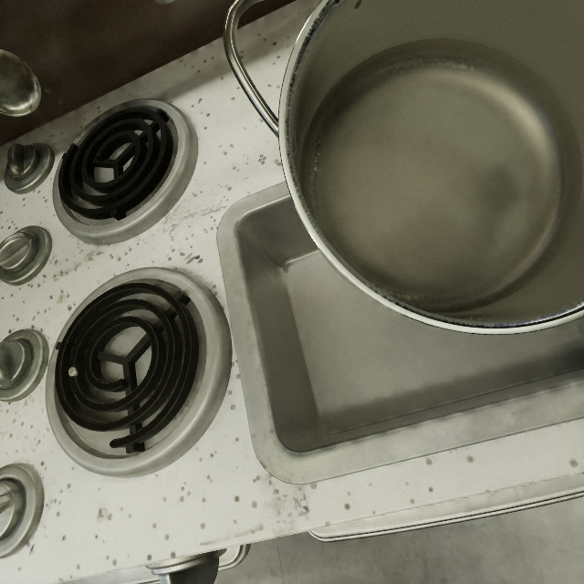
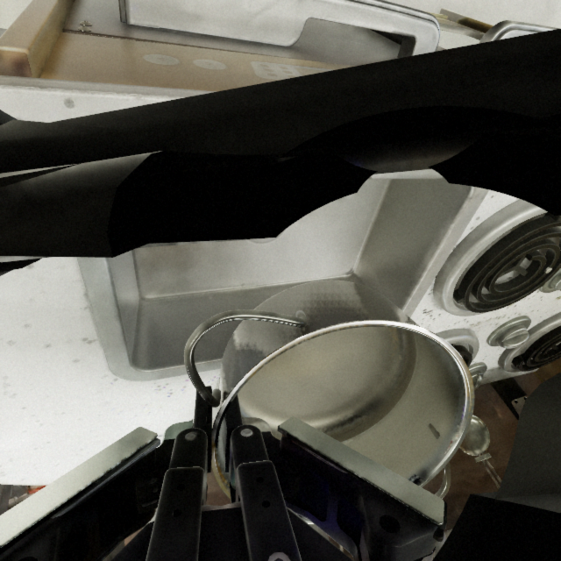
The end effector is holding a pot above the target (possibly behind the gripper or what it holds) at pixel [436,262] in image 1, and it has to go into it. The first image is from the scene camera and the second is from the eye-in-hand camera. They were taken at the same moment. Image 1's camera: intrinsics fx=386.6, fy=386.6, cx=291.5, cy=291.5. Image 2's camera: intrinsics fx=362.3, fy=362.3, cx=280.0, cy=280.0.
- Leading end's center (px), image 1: (427,185)
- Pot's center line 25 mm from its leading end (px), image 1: (447,165)
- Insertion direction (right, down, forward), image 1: [0.30, 0.33, 0.90]
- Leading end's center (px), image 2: (314,359)
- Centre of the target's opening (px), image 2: (293,282)
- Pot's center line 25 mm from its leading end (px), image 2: (326,386)
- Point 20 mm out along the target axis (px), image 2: (303,303)
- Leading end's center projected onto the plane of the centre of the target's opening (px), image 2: (288,299)
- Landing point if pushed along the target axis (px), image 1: (425,237)
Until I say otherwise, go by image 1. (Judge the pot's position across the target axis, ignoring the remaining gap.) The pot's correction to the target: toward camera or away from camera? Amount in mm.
Toward camera, 16 mm.
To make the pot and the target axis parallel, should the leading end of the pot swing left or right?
Right
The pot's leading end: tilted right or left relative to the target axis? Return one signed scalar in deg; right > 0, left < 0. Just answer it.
-17
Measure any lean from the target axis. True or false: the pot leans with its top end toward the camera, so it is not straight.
True
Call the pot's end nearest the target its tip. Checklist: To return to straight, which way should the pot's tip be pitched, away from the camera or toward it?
The tip should be pitched 15° toward the camera.
